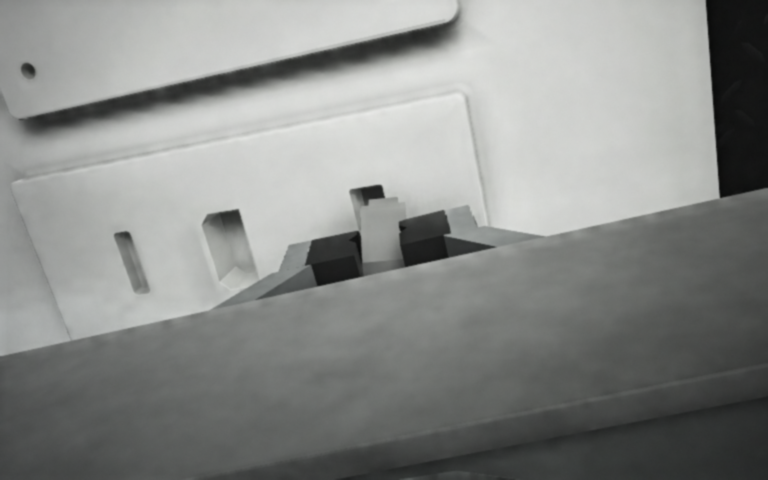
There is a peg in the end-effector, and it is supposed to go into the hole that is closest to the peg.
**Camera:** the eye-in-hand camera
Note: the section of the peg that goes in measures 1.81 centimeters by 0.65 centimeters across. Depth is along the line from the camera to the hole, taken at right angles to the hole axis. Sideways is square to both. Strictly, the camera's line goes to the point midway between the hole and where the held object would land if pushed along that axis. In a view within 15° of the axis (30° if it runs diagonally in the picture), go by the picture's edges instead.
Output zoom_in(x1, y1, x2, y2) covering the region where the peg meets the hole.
zoom_in(290, 140, 470, 320)
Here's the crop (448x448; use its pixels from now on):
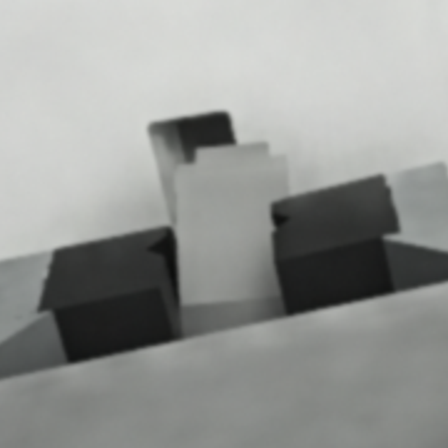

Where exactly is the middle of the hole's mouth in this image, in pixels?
(211, 223)

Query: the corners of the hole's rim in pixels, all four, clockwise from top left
(146, 124), (228, 110), (275, 320), (195, 330)

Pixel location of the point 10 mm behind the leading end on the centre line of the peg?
(242, 281)

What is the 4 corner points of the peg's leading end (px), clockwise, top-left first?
(195, 148), (268, 141), (286, 328), (216, 334)

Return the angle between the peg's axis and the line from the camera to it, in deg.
20

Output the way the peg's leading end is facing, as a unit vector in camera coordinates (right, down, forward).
[0.00, -0.35, 0.94]

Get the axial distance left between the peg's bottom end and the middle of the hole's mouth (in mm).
3.3

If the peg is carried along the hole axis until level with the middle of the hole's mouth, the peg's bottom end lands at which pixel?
(248, 228)

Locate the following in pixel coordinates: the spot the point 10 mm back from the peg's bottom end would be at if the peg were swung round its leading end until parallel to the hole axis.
(220, 279)

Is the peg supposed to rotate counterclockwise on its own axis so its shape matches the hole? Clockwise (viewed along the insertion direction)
Yes

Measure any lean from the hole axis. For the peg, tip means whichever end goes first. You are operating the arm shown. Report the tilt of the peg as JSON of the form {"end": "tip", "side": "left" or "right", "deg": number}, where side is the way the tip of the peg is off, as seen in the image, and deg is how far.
{"end": "tip", "side": "left", "deg": 10}

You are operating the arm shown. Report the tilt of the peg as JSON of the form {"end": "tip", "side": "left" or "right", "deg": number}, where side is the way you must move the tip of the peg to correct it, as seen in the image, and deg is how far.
{"end": "tip", "side": "right", "deg": 10}

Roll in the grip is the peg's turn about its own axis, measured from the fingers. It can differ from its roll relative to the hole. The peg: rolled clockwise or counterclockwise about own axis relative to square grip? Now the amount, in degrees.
8° clockwise
